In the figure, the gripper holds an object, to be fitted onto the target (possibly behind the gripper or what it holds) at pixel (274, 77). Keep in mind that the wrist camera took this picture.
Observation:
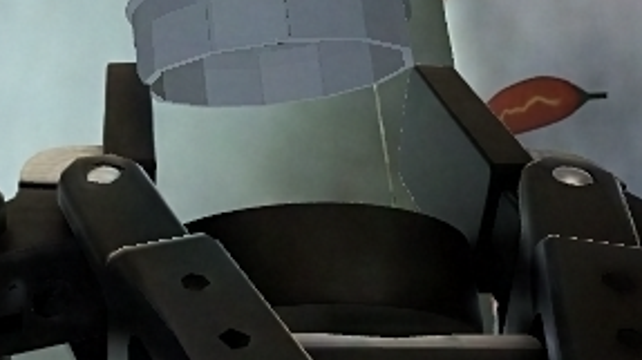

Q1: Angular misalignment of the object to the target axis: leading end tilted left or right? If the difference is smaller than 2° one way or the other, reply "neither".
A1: neither

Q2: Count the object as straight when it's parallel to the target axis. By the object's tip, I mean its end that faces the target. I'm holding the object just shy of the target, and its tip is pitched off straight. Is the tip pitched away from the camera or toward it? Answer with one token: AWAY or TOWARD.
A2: AWAY
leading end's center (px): (299, 261)
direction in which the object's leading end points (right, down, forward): [0.01, -0.86, 0.51]
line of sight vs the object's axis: 71.9°
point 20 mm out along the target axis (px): (289, 199)
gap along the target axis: 29.6 mm
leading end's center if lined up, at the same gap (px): (297, 261)
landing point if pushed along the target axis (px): (276, 77)
